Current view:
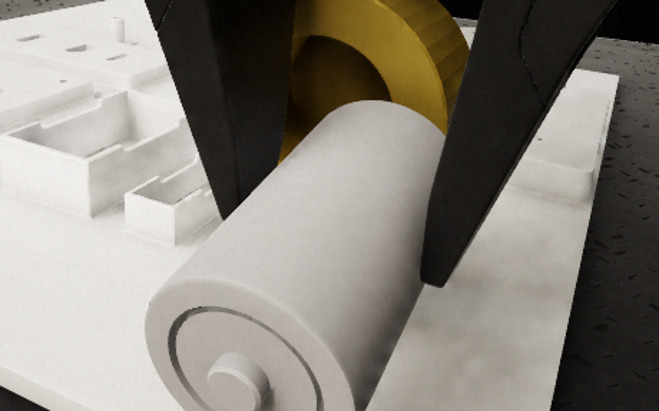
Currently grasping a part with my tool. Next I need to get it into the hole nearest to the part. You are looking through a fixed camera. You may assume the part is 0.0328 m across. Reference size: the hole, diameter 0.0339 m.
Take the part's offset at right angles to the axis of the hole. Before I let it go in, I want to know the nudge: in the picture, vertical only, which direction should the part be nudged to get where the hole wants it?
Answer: Up
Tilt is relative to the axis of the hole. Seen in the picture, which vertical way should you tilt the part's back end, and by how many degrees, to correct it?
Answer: Up, 8°
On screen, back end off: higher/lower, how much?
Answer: Lower, 8°
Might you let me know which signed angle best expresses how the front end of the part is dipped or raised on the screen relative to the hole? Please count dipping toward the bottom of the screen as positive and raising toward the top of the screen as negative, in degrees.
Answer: -8°
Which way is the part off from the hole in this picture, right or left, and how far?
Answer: Right, 17 mm
